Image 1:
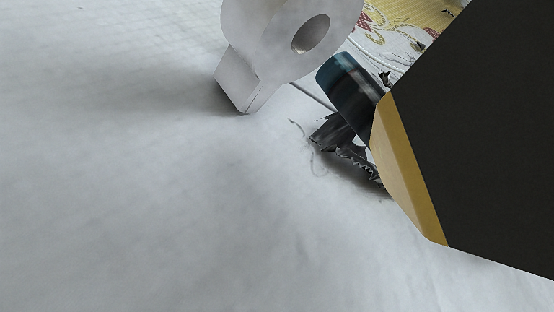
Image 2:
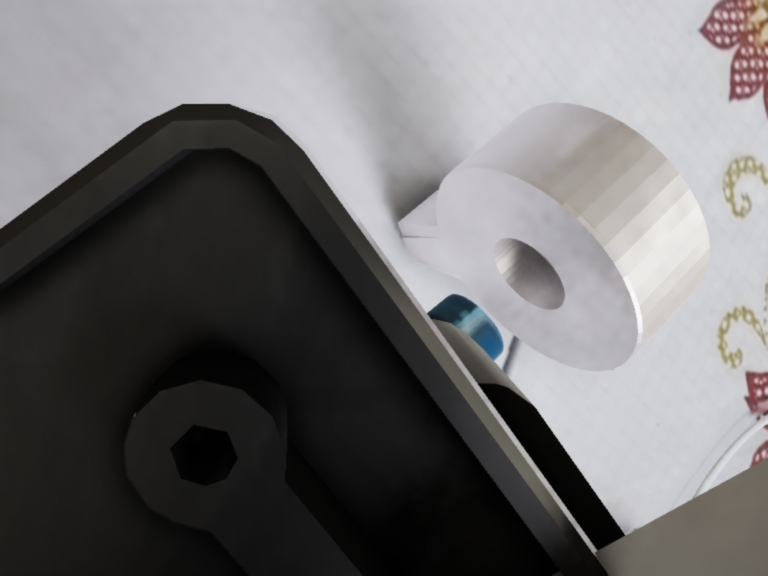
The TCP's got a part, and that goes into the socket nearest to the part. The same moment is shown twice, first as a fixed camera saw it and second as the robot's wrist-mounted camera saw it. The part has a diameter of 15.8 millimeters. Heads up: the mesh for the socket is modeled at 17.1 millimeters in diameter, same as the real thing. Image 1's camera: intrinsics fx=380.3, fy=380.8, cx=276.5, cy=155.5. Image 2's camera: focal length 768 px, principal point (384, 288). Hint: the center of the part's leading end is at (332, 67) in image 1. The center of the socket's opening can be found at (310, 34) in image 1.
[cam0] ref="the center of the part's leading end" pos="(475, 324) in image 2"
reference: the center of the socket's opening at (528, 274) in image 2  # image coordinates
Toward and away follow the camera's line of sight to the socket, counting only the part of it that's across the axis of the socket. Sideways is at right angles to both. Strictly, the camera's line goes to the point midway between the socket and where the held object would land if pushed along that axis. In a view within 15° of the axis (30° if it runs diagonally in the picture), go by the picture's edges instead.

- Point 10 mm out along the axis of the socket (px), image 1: (328, 53)
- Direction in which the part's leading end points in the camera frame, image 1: [-0.55, -0.78, 0.31]
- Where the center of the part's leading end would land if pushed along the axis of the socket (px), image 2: (521, 280)
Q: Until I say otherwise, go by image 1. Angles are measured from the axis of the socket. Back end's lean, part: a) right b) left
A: b
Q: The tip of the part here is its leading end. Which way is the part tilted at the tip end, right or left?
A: Right
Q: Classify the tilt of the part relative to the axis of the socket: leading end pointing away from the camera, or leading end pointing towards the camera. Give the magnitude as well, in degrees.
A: Towards, 1°
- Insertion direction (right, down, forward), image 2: [0.71, -0.61, 0.36]
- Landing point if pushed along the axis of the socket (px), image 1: (309, 41)
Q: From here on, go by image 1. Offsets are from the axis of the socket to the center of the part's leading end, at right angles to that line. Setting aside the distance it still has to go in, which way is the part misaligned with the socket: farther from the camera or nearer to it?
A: Farther
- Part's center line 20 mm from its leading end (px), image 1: (367, 109)
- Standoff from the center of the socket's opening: 13.7 mm
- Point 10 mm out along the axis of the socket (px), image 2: (493, 306)
